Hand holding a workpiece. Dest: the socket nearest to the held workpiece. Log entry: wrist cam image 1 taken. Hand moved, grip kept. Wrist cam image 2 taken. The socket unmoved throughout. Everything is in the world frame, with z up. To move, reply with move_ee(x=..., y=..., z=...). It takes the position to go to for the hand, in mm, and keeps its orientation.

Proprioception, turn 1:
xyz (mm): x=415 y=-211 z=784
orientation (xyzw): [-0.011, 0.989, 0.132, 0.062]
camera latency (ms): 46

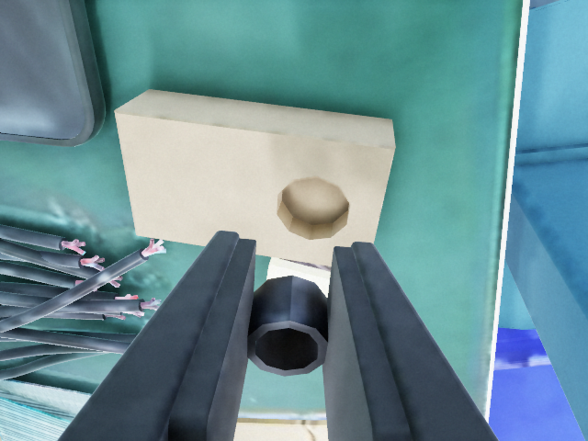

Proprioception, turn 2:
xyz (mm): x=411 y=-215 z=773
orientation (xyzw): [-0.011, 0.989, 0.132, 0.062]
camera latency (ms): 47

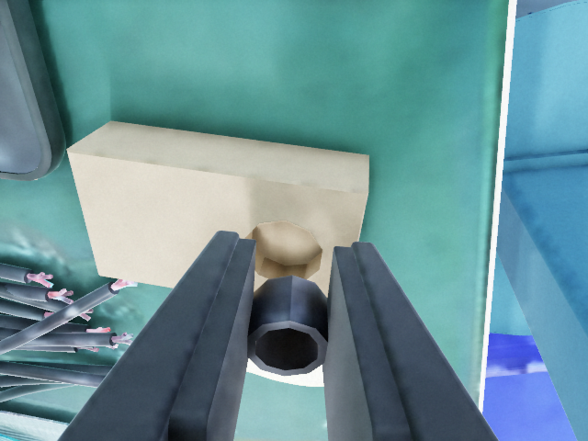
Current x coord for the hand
411 mm

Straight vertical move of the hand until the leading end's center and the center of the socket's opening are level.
move_ee(x=411, y=-215, z=761)

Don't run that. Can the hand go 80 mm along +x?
move_ee(x=491, y=-215, z=773)
